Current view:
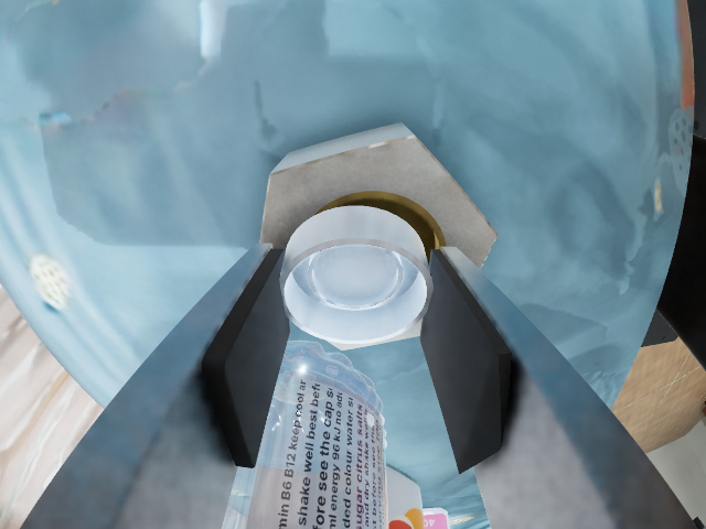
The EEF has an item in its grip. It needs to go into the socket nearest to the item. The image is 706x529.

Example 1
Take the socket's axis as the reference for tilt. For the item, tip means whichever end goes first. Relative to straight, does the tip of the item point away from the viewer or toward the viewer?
toward
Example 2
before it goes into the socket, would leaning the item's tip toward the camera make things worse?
yes
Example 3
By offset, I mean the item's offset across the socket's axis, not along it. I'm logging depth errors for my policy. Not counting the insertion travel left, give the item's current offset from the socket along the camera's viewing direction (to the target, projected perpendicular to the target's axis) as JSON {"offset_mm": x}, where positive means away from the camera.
{"offset_mm": -4}
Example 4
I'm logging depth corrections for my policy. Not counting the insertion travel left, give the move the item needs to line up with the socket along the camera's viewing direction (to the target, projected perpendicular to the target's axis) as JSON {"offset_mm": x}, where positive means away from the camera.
{"offset_mm": 4}
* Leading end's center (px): [355, 263]
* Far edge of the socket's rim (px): [372, 316]
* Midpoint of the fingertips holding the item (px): [355, 293]
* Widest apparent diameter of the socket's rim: 138 px
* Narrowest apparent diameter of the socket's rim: 118 px
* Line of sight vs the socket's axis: 32°
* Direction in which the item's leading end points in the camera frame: [0.00, -0.67, 0.74]
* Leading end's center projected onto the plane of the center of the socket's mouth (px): [355, 252]
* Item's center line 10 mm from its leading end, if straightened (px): [354, 286]
